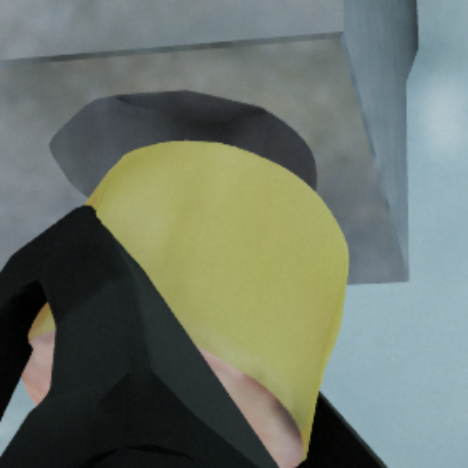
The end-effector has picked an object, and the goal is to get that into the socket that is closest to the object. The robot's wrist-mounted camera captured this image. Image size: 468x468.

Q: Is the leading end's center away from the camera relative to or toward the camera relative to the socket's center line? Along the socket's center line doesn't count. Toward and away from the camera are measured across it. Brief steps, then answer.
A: Leading end at (229, 213), socket at (188, 163)
Gap along the axis ≈ 10.4 mm
Pushed straight in, it lands at (233, 149)
Its miss has a component of 17.0 px toward the camera
Scale that way ≈ 3.46 px/mm
Offset = 17.0 / 3.46 = 4.9 mm
So: toward
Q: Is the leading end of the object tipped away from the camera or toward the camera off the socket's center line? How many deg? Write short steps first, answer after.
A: If it were straight, the object would be seen about 62° from end-on
It's seen about 55° from end-on
Its back end leans 62 - 55 = 7° toward the camera, so its leading end points away from the camera
So: away, 7 deg
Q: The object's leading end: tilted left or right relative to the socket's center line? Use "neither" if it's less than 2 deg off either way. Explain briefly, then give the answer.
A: Leading end at (229, 213)
10 mm back along its center line: (209, 271)
If it were straight, that would be at (225, 279)
The difference has a component of 16.7 px left
At about 7.39 px/mm, that's 16.7 / 7.39 = 2.3 mm
Its back end leans asin(2.3 / 10) = 13° that way, so its leading end points right
So: right
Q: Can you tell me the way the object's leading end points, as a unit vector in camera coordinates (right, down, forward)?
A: [0.26, -0.72, 0.65]
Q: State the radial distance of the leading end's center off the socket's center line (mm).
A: 8.1 mm
